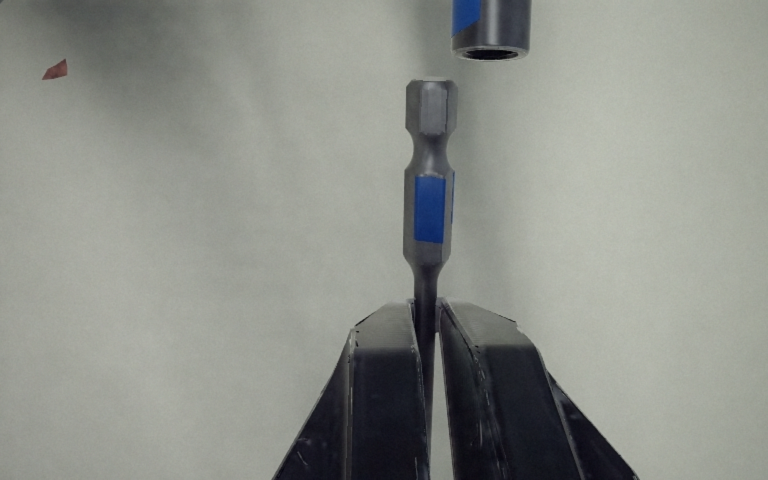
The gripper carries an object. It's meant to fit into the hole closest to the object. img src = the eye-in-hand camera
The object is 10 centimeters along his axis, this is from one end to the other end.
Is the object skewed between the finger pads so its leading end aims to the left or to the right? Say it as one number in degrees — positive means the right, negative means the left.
1
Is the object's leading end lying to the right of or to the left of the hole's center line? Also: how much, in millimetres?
7.5 mm left
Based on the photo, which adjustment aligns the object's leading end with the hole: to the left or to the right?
Right
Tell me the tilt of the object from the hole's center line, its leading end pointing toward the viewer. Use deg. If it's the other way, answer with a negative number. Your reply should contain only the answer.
15
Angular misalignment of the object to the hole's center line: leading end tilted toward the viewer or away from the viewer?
Toward
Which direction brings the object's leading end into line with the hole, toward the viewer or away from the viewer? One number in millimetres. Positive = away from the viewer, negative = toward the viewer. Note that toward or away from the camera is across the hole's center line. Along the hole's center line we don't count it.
-1.6
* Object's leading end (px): [432, 78]
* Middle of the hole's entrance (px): [489, 54]
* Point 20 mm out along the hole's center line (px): [484, 207]
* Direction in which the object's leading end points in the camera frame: [0.01, -0.94, -0.34]
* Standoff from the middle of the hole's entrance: 2.9 mm
